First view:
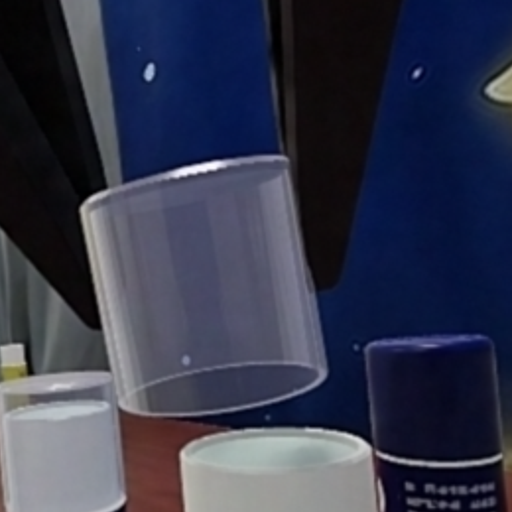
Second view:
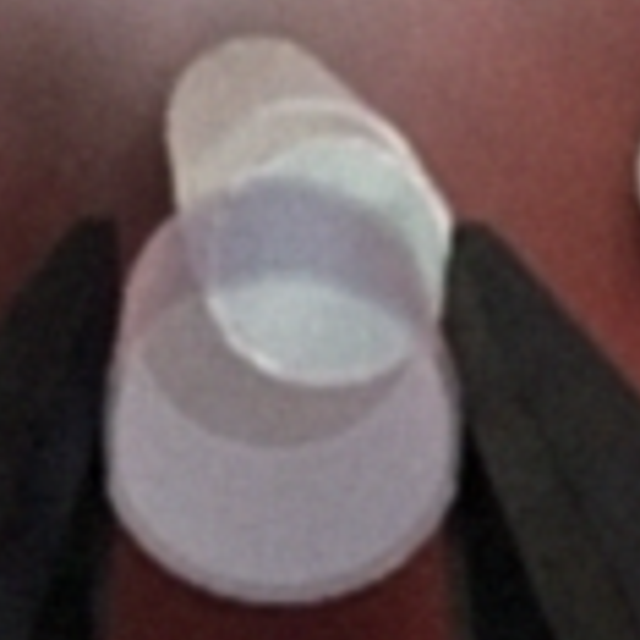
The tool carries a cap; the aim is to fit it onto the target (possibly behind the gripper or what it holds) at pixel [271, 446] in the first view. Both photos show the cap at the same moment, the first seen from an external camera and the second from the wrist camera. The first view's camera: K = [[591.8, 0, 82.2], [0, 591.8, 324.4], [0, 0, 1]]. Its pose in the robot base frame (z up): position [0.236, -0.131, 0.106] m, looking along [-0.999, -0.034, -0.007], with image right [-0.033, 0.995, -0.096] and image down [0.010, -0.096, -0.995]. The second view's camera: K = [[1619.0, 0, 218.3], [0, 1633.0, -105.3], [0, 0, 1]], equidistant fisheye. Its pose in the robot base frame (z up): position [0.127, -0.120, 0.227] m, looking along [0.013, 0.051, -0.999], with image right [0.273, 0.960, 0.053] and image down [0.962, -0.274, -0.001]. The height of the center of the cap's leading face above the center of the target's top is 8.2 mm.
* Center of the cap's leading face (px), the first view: (218, 385)
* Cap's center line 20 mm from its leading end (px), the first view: (189, 223)
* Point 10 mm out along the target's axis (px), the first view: (263, 366)
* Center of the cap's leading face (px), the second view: (277, 321)
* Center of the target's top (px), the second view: (331, 264)
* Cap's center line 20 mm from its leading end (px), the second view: (281, 420)
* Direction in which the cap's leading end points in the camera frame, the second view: [0.02, -0.10, 1.00]
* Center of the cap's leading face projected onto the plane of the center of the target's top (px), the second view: (269, 297)
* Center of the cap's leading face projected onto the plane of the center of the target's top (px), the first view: (224, 452)

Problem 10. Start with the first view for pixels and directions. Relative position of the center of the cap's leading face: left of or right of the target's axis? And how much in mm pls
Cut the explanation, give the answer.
Left, 5.6 mm

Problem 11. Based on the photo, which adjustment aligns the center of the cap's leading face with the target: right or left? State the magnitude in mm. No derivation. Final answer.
Right, 5.6 mm

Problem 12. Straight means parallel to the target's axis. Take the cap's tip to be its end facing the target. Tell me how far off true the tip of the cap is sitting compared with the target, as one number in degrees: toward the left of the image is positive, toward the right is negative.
-4°

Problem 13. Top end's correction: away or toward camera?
away

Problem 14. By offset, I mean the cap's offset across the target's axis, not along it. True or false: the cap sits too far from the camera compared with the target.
False

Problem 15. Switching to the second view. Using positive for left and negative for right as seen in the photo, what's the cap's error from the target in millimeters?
+5.4 mm

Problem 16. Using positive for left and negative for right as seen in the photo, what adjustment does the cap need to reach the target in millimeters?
-5.4 mm
